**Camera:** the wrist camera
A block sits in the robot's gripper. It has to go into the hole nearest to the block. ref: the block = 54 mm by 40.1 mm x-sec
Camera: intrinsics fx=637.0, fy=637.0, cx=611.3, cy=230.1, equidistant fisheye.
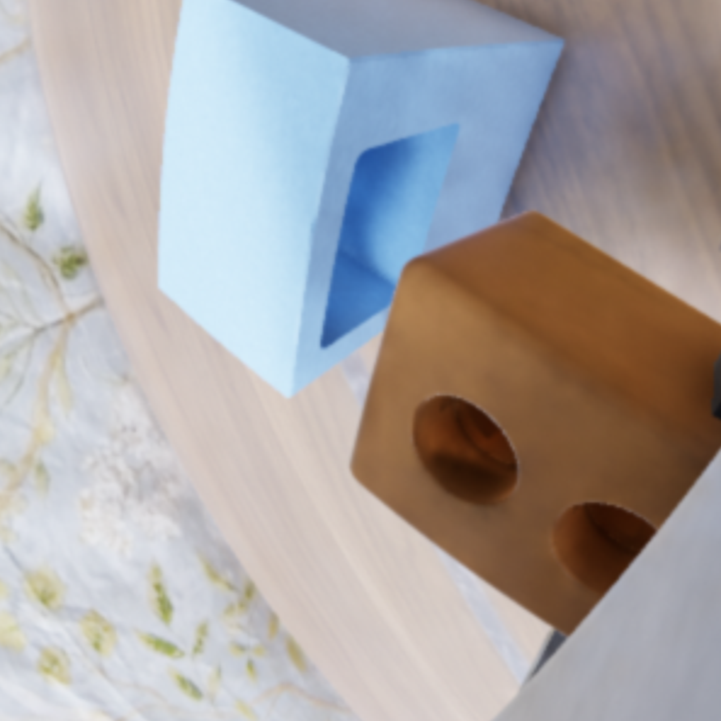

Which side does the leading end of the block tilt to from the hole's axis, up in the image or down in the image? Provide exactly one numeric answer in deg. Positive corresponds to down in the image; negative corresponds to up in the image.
-4
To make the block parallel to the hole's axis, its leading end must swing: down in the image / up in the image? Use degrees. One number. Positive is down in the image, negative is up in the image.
4
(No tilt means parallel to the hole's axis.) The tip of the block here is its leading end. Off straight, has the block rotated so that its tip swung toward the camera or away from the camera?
Away from the camera
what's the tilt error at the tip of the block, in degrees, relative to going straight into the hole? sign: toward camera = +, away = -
-3°
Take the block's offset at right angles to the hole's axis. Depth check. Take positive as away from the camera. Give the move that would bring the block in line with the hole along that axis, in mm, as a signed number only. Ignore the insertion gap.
+32
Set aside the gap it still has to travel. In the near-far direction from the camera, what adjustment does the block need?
Move it farther from the camera.
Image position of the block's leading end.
(431, 338)
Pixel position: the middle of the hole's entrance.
(388, 234)
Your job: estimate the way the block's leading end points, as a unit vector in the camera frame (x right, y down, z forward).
[-0.83, -0.51, 0.22]
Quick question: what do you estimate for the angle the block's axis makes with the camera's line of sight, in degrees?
69
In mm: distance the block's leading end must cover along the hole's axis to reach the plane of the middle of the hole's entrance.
35 mm
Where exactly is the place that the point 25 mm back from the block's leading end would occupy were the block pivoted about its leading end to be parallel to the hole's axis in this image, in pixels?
(542, 405)
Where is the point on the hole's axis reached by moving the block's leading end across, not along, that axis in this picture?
(500, 301)
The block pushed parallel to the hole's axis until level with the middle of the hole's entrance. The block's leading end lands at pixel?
(301, 252)
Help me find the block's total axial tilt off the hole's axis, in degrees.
5
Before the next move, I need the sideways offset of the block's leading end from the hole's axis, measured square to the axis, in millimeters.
35
